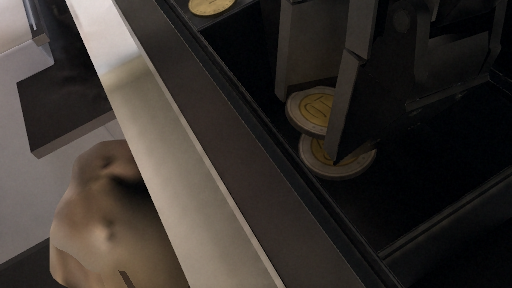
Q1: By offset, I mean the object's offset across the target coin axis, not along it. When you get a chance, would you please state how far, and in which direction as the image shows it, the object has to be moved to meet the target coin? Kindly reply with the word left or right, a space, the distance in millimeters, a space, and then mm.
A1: right 3.3 mm
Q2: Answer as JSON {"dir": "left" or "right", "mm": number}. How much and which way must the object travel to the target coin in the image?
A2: {"dir": "right", "mm": 3.3}
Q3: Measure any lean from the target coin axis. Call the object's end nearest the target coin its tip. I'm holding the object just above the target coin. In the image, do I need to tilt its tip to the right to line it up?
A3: Yes
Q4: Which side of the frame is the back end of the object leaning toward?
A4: Right
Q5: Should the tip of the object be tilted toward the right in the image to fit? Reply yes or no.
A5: yes
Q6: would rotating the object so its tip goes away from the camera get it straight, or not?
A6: yes
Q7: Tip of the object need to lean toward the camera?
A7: No
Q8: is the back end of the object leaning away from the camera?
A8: yes
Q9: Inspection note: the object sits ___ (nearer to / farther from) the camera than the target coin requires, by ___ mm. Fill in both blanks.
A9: Farther from, 6.2 mm
